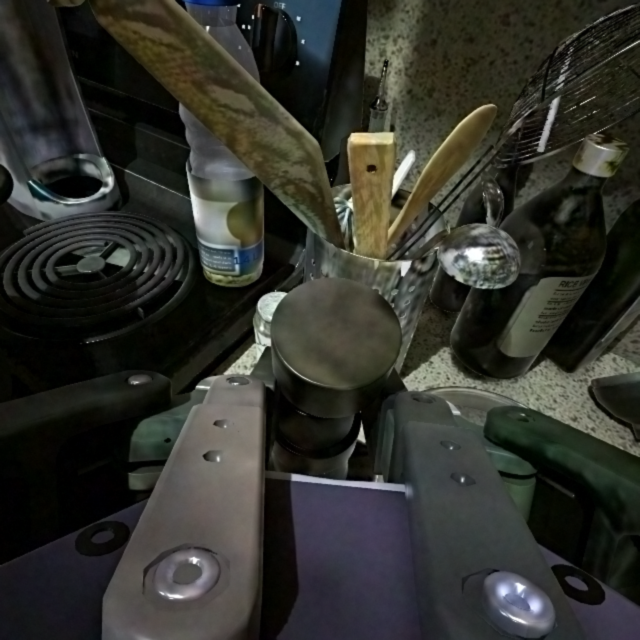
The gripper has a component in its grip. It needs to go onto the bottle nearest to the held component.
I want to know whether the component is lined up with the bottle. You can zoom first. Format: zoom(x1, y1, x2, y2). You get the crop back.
zoom(240, 280, 450, 490)
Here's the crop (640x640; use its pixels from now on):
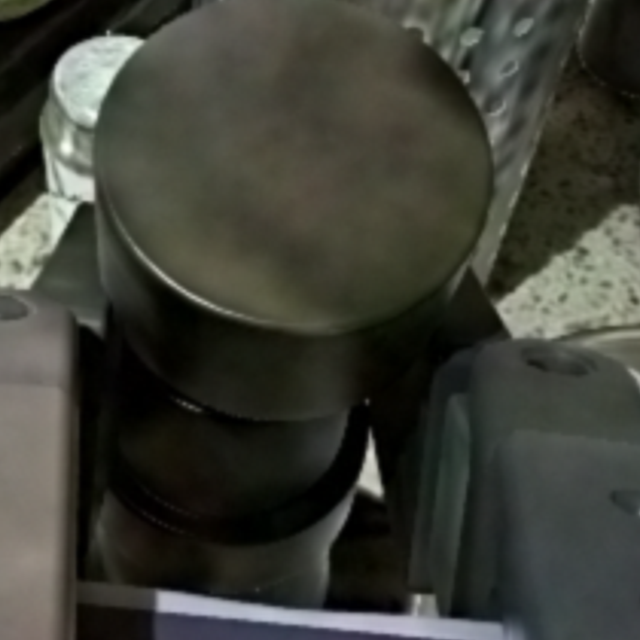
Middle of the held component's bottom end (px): (273, 261)
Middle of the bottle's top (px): (242, 308)
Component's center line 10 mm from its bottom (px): (284, 204)
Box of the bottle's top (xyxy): [113, 210, 369, 421]
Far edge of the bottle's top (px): (257, 210)
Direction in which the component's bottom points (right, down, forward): [-0.06, 0.55, 0.83]

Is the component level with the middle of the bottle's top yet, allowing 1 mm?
No
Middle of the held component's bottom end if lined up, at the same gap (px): (252, 234)
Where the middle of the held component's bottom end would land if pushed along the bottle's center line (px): (261, 334)

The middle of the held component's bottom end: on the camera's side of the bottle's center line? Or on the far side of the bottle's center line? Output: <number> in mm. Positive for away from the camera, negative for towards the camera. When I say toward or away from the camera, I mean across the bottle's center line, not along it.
-2.7

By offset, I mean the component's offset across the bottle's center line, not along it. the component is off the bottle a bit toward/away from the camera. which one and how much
toward, 2.7 mm

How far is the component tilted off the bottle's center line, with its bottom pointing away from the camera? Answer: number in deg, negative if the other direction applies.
11.2

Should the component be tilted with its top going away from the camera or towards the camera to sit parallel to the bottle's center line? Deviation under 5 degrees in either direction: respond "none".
Away
